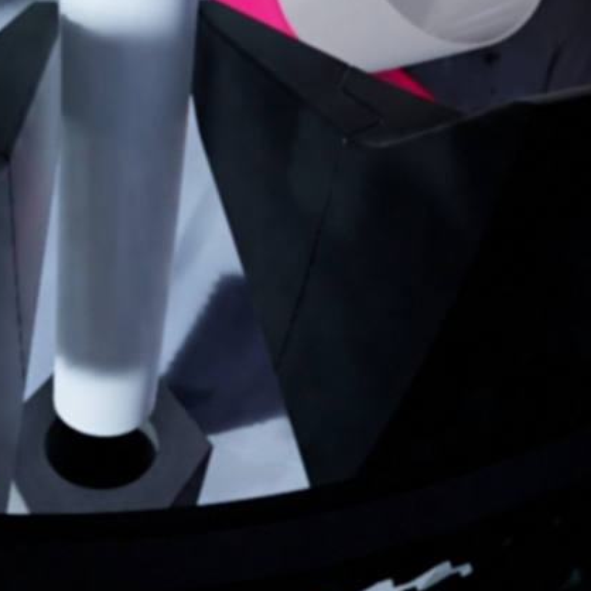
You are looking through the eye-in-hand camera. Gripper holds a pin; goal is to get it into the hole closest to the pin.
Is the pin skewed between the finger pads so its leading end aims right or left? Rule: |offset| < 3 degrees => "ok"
ok
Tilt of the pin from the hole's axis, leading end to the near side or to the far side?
near side
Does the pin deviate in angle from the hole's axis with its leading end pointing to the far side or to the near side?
near side
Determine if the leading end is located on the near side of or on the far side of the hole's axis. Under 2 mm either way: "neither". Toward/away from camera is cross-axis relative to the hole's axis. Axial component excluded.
far side
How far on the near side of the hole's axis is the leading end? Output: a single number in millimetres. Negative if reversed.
-6
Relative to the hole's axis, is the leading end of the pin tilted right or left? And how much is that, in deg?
left, 1 degree
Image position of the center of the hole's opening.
[101, 443]
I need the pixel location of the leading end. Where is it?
[104, 399]
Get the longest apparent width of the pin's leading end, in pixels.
100 px
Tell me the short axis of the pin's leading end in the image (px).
70 px
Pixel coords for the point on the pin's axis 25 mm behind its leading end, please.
[110, 317]
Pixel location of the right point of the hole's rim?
[158, 444]
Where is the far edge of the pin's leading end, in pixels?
[105, 365]
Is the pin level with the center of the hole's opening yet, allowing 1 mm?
no
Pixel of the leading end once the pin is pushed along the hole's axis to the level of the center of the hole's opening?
[103, 421]
